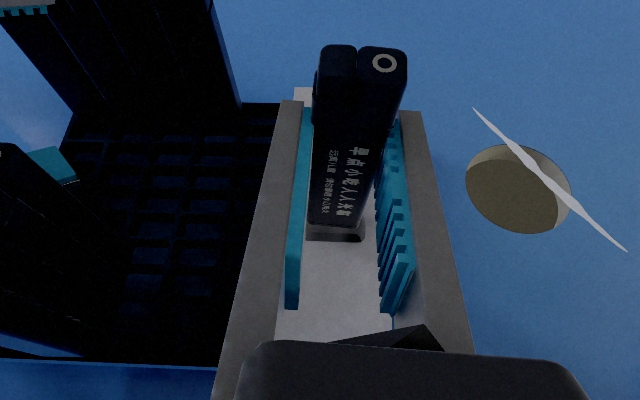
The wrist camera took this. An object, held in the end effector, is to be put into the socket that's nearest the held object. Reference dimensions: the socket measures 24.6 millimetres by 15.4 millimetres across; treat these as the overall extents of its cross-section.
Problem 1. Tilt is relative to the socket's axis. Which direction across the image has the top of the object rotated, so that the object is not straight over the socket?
Right

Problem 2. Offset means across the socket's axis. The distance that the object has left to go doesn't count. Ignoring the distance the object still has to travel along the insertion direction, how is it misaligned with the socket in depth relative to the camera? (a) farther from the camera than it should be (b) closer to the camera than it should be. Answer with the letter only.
a

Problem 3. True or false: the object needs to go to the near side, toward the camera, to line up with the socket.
True

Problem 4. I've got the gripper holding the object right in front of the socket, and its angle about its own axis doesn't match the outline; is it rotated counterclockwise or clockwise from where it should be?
It's rotated 2° clockwise from where it should be.

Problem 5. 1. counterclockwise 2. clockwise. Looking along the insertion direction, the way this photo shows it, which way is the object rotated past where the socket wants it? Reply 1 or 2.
2

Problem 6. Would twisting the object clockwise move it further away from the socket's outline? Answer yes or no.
Yes
